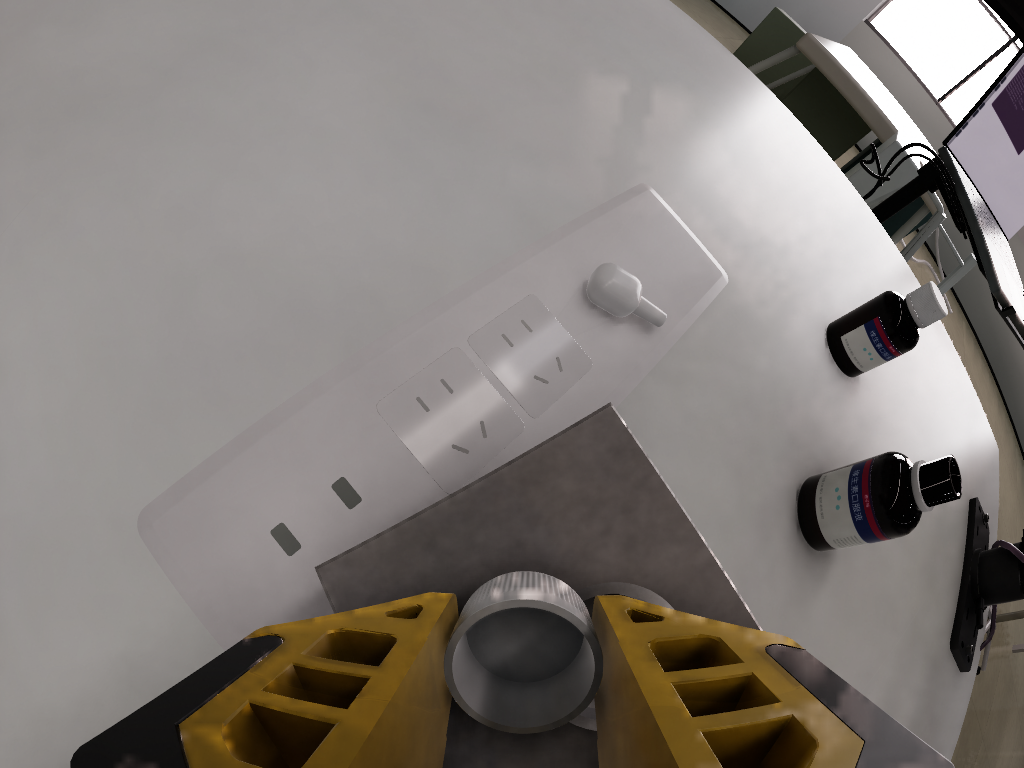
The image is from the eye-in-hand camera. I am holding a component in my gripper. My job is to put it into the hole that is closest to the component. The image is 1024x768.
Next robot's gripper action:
Tilt the component's back end 3.3° left and 17.7° toward the top of the picture, pivoting on its leading end. Move the component 18.5 mm right and 7.6 mm toward the bottom of the picture. Then guide it straight in.
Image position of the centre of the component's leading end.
(525, 629)
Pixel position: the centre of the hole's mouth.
(612, 658)
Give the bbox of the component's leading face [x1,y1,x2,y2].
[460, 569, 590, 684]
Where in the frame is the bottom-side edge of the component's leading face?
(525, 684)
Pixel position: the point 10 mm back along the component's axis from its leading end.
(524, 649)
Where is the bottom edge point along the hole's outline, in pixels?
(612, 720)
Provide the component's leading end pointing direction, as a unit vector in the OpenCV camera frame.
[0.04, 0.12, 0.99]
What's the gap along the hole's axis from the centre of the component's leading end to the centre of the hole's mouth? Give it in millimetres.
Unclear from nearly end-on: about 4 to 16 mm. A look from the side would help.
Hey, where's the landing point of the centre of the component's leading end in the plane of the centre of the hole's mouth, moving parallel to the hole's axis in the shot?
(527, 627)
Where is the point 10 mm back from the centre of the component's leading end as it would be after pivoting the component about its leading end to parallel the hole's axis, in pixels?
(521, 633)
